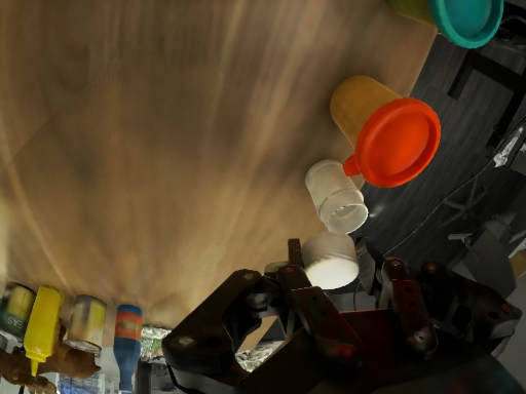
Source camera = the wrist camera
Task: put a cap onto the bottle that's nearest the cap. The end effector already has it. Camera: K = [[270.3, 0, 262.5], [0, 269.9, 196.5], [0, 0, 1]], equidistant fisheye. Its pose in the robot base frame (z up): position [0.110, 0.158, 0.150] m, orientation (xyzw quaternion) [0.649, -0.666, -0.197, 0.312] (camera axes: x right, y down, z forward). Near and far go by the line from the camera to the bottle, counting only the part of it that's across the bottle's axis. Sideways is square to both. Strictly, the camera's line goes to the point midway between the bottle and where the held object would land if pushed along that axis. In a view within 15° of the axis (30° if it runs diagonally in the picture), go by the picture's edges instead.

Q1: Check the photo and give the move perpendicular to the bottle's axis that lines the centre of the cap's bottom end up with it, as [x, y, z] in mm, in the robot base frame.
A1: [6.4, -18.1, 0.0]
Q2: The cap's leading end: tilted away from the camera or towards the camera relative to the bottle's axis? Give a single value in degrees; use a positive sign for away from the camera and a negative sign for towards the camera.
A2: 7
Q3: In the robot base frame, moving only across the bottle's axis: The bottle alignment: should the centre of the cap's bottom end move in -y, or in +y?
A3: -y
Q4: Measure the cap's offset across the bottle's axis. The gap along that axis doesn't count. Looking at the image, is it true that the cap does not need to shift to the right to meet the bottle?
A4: No
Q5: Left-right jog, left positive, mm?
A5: -19 mm
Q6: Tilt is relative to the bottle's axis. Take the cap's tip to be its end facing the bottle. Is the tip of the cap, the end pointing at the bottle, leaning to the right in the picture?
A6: Yes
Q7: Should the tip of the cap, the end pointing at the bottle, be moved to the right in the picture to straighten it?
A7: No
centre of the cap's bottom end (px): [327, 249]
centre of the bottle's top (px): [347, 220]
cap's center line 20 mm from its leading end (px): [331, 276]
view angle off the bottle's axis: 54 deg
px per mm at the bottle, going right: 1.5
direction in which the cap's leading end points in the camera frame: [0.03, -0.65, 0.76]
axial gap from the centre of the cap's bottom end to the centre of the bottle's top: 16 mm
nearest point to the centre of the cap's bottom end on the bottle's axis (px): [356, 238]
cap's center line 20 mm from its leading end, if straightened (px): [338, 276]
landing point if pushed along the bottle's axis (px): [320, 230]
